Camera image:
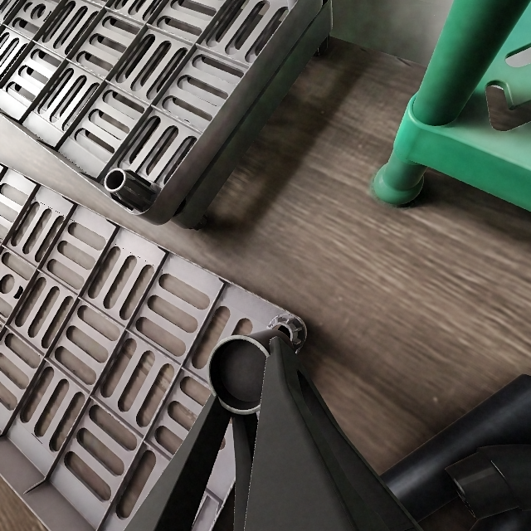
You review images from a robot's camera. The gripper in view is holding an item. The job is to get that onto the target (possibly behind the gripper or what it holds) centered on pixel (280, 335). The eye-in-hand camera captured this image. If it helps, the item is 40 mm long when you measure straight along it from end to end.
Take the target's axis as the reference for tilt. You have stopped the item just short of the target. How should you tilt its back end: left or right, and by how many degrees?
Right, 6°
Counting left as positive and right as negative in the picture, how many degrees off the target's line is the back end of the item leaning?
6°
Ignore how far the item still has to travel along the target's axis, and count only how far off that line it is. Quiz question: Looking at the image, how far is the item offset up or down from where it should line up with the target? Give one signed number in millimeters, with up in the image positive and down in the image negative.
-7 mm
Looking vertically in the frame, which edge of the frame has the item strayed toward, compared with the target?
The bottom edge
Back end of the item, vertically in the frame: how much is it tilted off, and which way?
5°, down
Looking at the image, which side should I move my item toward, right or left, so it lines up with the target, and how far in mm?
Right, 2 mm
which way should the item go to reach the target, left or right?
right
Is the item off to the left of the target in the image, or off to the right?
It's off to the left.
